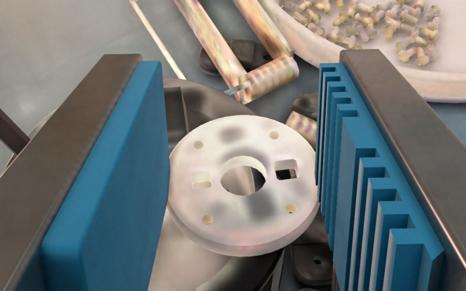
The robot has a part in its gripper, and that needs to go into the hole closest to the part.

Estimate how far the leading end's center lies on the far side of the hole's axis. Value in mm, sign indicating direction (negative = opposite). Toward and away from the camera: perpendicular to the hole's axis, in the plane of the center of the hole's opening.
-3.2

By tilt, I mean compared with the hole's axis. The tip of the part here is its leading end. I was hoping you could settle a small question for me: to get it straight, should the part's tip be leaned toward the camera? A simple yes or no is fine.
No
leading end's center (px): (242, 184)
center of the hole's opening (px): (142, 193)
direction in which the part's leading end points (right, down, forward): [0.03, 0.60, 0.80]
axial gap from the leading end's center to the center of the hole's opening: 2.8 mm
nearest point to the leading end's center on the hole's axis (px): (139, 185)
